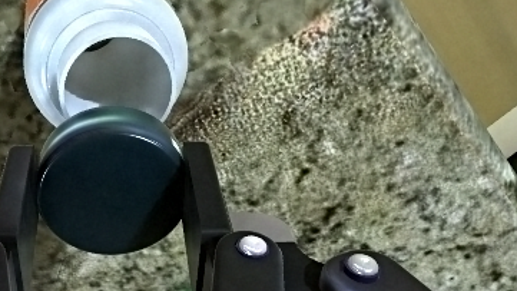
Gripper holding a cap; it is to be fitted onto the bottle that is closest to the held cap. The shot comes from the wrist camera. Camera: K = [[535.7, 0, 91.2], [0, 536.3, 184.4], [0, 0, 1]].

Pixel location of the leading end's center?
(111, 170)

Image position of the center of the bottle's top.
(118, 92)

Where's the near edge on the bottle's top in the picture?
(99, 35)

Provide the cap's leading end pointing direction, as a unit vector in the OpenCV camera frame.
[-0.01, -0.56, 0.83]

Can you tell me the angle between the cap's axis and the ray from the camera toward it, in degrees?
33°

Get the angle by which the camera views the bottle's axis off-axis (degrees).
21°

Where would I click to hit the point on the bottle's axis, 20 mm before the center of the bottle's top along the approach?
(130, 120)

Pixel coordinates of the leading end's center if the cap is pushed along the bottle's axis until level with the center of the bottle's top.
(108, 162)

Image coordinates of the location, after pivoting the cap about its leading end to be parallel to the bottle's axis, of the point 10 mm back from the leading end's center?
(116, 188)

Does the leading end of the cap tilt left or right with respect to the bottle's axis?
right

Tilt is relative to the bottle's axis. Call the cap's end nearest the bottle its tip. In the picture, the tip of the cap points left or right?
right

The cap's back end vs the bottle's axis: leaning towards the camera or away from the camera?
away

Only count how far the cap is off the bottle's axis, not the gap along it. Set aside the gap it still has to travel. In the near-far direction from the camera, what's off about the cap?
It's too far from the camera.

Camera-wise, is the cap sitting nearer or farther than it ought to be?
farther

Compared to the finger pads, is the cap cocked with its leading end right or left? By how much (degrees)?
left, 2°
